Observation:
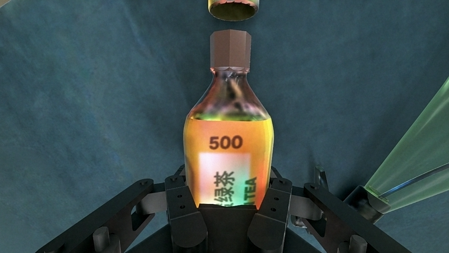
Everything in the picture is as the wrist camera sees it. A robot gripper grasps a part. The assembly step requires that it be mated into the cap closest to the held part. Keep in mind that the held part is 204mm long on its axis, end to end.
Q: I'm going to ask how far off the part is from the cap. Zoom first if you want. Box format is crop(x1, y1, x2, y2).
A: crop(120, 0, 370, 250)
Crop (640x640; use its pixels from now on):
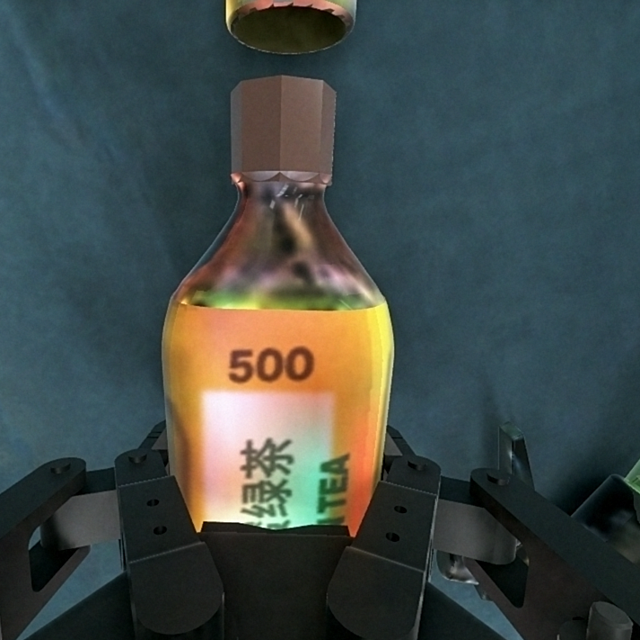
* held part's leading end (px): (282, 92)
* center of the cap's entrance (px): (290, 32)
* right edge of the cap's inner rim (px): (346, 32)
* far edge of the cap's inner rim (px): (289, 53)
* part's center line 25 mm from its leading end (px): (280, 192)
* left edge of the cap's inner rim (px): (234, 32)
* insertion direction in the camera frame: [0.02, -0.96, -0.28]
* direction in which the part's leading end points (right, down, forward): [0.01, -0.96, -0.27]
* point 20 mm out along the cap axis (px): (287, 117)
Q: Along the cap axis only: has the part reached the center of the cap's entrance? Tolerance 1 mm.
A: no
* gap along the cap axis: 14.7 mm
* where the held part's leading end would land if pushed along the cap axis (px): (284, 26)
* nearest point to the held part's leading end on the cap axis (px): (288, 95)
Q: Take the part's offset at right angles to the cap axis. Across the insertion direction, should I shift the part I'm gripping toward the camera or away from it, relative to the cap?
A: I should shift it away from the camera.
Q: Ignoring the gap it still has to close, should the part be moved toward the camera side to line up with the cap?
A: No
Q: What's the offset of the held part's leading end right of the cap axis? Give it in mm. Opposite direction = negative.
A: -1.5
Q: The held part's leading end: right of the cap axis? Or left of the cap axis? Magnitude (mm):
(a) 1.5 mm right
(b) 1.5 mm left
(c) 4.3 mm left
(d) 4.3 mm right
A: b
